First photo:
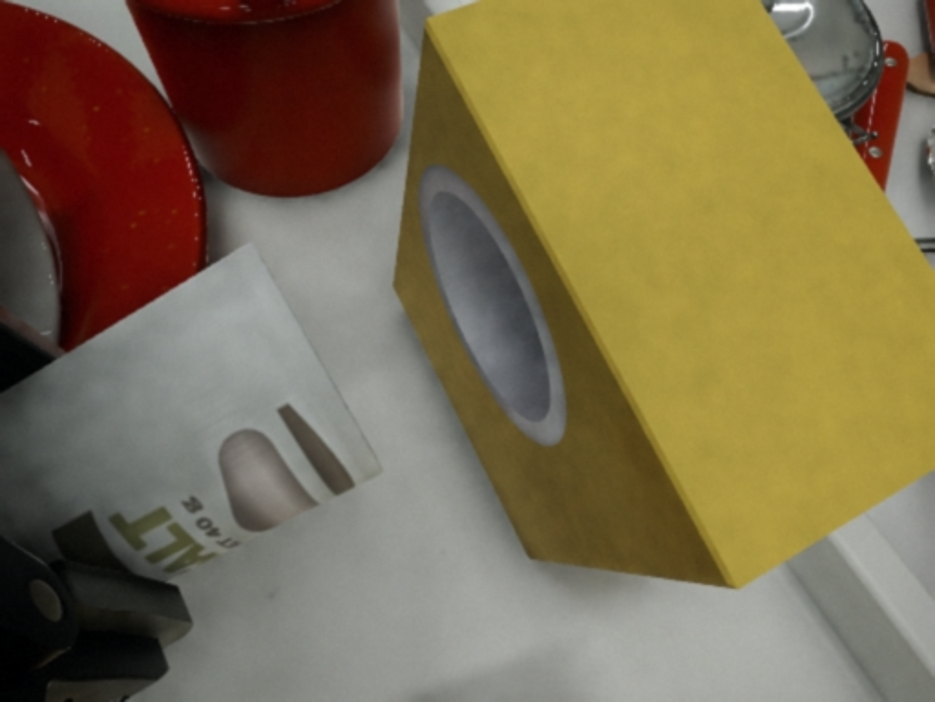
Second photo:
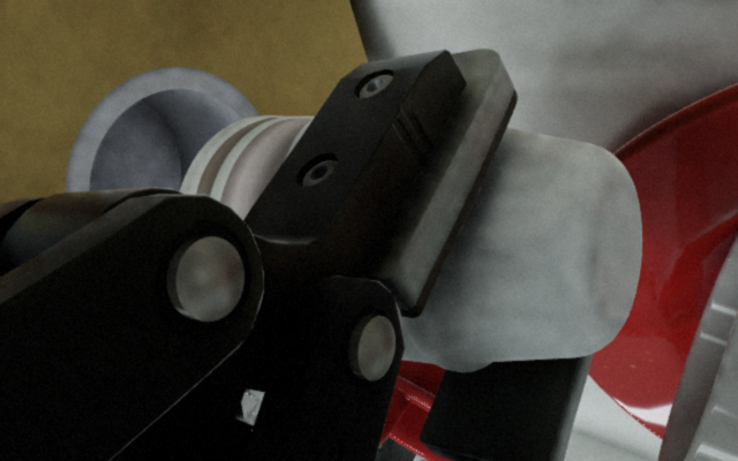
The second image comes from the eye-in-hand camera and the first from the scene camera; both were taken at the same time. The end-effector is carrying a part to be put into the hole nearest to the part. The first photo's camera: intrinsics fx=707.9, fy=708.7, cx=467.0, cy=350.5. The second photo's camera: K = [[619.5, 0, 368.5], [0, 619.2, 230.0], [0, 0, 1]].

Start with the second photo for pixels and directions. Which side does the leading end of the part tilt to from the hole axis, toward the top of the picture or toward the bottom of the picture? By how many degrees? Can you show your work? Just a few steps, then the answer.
Leading end at (270, 228)
50 mm back along its center line: (487, 243)
If it were straight, that would be at (482, 276)
The difference has a component of 33.4 px toward the top of the picture
At about 6.53 px/mm, that's 33.4 / 6.53 = 5.1 mm
Its back end leans asin(5.1 / 50) = 6° that way, so its leading end points toward the bottom of the picture
Answer: 6° down
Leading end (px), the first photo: (320, 358)
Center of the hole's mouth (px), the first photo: (484, 310)
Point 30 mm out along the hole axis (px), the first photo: (337, 376)
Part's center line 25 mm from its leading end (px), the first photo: (187, 431)
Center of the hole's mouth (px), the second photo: (186, 189)
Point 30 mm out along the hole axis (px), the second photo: (269, 205)
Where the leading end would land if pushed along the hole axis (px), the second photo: (183, 209)
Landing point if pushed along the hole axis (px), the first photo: (478, 288)
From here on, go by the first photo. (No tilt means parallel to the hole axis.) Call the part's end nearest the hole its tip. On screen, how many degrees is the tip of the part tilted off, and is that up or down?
5°, up
